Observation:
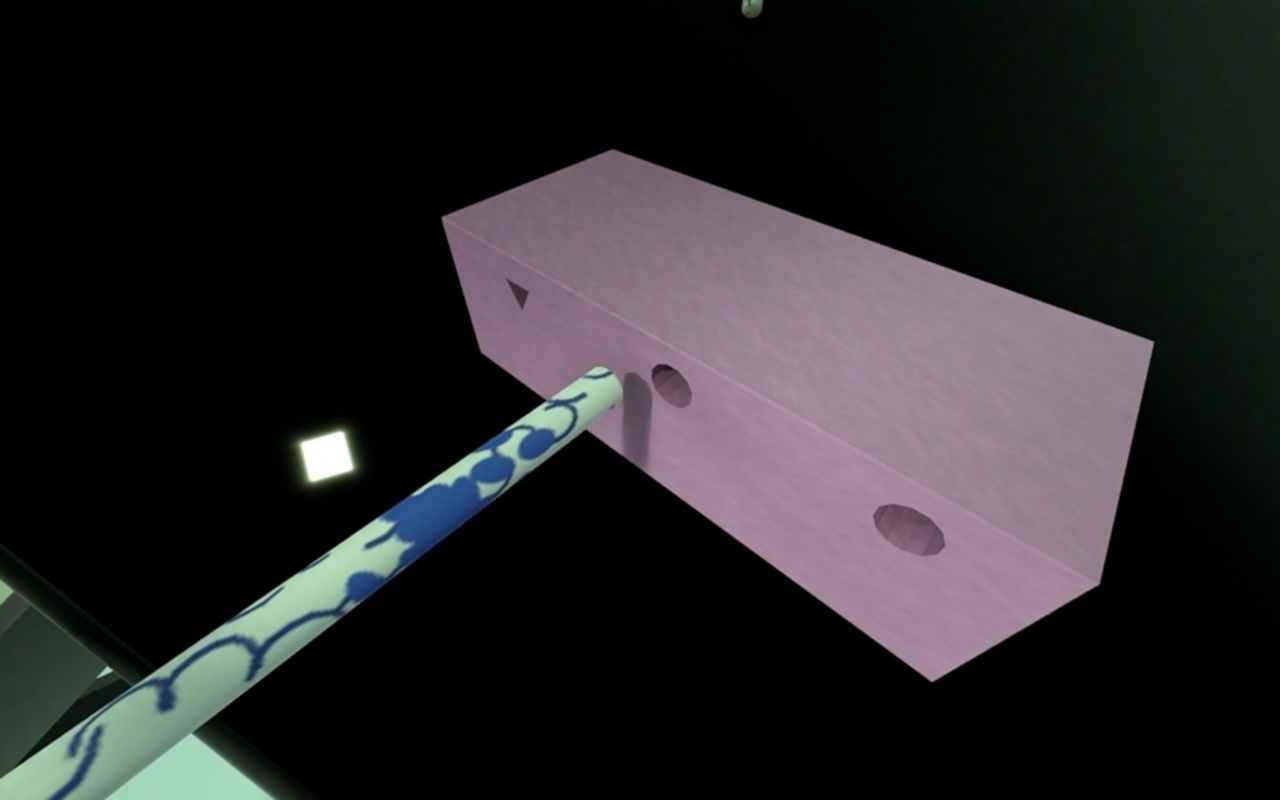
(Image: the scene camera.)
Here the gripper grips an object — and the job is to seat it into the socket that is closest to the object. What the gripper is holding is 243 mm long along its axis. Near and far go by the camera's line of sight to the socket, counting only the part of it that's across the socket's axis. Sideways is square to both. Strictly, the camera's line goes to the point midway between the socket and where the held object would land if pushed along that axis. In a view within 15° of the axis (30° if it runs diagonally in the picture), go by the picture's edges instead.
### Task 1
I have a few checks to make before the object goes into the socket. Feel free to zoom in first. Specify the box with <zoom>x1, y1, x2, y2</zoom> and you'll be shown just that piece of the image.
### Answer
<zoom>490, 240, 790, 540</zoom>
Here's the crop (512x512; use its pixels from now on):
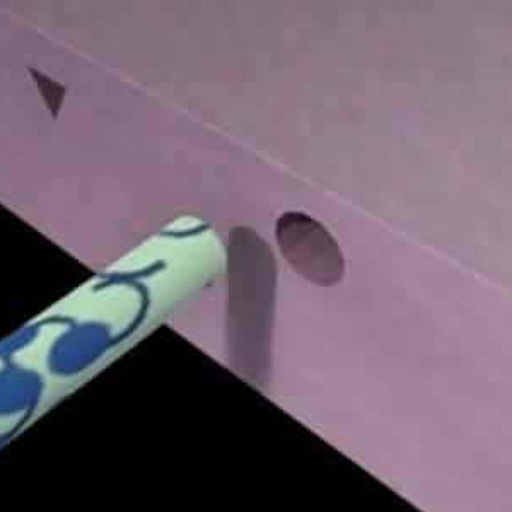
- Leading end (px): (207, 243)
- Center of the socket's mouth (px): (309, 249)
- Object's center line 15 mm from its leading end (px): (88, 330)
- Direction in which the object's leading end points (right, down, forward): [0.68, -0.53, 0.51]
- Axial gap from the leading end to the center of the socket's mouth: 6.8 mm
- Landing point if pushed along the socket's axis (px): (252, 209)
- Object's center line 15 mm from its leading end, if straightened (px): (90, 331)
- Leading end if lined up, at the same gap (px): (264, 287)
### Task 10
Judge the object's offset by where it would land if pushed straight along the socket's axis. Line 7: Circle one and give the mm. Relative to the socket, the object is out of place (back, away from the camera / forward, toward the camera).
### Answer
Back, away from the camera, 3.3 mm
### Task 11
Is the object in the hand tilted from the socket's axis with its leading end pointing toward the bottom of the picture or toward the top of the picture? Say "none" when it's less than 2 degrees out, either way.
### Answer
none
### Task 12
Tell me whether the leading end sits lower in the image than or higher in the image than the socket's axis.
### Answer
Higher
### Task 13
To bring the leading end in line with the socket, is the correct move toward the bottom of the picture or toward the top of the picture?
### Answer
Down
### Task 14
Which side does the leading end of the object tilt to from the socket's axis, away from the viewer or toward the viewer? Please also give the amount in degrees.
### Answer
1 degree toward
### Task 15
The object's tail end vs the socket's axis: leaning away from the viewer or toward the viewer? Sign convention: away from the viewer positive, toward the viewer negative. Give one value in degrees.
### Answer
+1
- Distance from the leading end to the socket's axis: 7.5 mm
